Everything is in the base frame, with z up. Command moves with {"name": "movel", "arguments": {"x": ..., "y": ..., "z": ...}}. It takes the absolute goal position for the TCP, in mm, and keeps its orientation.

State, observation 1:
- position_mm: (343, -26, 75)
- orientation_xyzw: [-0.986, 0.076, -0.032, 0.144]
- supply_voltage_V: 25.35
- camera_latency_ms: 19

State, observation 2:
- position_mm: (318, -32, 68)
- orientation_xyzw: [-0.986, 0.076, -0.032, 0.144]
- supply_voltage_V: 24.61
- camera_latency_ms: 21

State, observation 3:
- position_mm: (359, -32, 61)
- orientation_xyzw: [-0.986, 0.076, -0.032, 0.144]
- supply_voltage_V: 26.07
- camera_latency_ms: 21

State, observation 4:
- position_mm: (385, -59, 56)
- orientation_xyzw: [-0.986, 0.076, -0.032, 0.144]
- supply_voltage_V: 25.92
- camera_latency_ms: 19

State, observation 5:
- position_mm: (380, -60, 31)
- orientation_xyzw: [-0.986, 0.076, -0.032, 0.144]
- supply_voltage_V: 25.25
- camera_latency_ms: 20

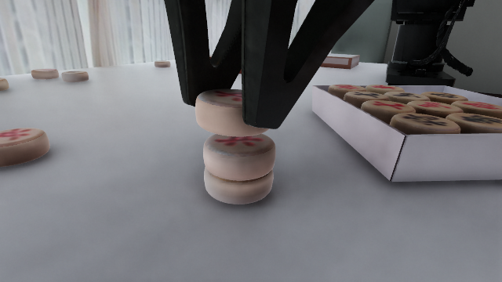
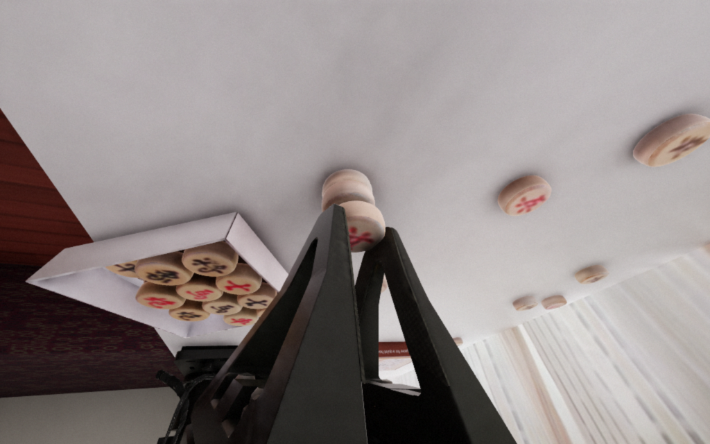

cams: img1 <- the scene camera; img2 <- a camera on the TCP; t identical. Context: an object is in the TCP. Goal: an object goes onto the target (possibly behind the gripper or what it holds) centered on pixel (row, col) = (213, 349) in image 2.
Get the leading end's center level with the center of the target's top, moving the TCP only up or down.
{"name": "movel", "arguments": {"x": 380, "y": -60, "z": 24}}
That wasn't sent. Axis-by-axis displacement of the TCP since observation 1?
(37, -34, -44)
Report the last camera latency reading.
20 ms
